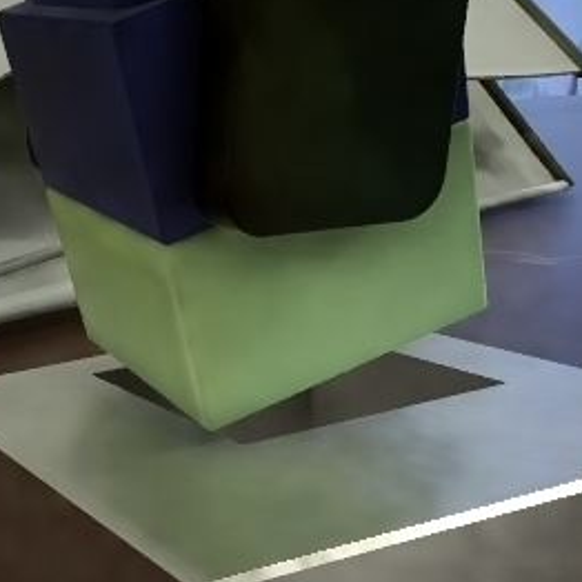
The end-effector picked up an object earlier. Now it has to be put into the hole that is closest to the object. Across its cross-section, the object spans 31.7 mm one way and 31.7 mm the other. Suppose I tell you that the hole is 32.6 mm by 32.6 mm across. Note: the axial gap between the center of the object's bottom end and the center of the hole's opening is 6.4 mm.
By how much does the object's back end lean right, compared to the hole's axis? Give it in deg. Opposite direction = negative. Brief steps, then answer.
Lower end at [268, 325]
10 mm back along its center line: [252, 242]
If it were straight, that would be at [267, 235]
The difference has a component of 15.6 px left
At about 9.61 px/mm, that's 15.6 / 9.61 = 1.6 mm
Its back end leans asin(1.6 / 10) = 9° that way, so its lower end points right
=> -9
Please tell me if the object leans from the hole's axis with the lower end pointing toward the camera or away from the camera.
Away
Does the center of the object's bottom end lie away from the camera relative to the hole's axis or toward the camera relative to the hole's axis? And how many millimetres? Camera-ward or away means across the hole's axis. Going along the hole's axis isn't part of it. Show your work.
Lower end at [268, 325], hole at [283, 378]
Gap along the axis ≈ 6.4 mm
Pushed straight in, it lands at [268, 380]
Its miss has a component of 2.4 px toward the camera
Scale that way ≈ 2.47 px/mm
Offset = 2.4 / 2.47 = 1.0 mm
=> Toward, 1.0 mm
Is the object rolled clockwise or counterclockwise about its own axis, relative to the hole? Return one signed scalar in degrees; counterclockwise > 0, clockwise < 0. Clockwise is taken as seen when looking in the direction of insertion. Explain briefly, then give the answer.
Across its lower end, its midline runs from [141, 381] to [391, 271]
Matched to the hole, that would run from [147, 385] to [383, 268]
So it's rolled about 5° clockwise
=> -5
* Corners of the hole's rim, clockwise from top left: [90, 373], [312, 329], [508, 382], [242, 445]
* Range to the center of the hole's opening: 12.9 cm
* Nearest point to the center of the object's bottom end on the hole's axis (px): [282, 322]
